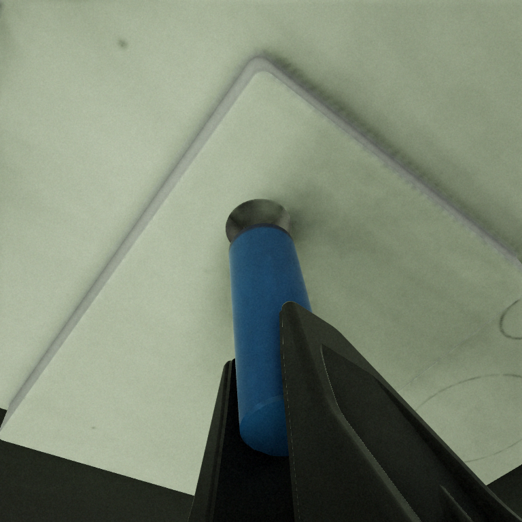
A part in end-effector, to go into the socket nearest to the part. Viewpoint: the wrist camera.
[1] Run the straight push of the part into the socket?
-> Yes. It's lined up and straight, so slide it straight in.
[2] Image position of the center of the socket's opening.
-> (258, 228)
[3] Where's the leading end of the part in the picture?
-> (261, 250)
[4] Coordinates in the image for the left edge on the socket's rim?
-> (226, 233)
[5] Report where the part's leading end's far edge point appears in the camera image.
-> (265, 276)
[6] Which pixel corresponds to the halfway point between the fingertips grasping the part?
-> (283, 345)
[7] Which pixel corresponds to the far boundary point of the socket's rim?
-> (262, 254)
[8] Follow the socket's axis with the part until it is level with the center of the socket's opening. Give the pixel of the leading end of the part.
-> (258, 230)
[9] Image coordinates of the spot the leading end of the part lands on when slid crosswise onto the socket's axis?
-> (262, 248)
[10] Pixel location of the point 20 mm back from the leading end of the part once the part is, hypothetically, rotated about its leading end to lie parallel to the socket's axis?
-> (270, 305)
